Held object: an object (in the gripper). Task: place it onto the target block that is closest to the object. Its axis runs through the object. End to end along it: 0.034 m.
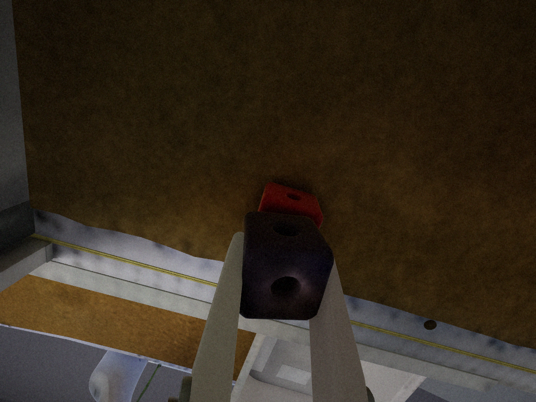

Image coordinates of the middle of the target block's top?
[283, 235]

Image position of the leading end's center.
[272, 241]

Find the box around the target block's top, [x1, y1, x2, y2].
[247, 200, 323, 267]

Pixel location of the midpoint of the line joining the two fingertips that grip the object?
[279, 247]

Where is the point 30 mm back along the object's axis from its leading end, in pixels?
[283, 282]

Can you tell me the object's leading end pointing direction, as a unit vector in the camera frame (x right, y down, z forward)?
[-0.12, -0.38, 0.92]

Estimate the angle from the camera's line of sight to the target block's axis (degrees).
29.9°

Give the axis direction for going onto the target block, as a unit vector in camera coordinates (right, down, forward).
[0.08, -0.37, 0.93]

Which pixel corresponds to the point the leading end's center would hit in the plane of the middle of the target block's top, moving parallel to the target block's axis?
[273, 236]

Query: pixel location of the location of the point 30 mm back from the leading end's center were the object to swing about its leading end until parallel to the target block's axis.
[268, 281]

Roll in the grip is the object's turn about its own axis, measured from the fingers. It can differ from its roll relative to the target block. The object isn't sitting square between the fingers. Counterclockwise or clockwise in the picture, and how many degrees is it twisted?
Counterclockwise, 5.3°

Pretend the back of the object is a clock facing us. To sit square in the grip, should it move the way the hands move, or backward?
It should move the way the hands move, 5.3°.

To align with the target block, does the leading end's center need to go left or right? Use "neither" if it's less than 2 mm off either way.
right

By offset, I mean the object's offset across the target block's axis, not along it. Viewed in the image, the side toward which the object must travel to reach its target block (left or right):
Right

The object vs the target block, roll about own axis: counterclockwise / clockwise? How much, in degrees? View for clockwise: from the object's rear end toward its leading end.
counterclockwise, 6.1°

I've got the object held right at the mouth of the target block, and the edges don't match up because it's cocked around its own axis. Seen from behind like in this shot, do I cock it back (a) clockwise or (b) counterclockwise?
a

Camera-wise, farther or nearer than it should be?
Farther

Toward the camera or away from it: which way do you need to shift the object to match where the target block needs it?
Toward

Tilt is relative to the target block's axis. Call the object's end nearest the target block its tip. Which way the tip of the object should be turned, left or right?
It should be turned to the right.

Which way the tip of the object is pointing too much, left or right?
It points too much to the left.

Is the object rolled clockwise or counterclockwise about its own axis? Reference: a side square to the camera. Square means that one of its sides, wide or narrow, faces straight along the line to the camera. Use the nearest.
clockwise
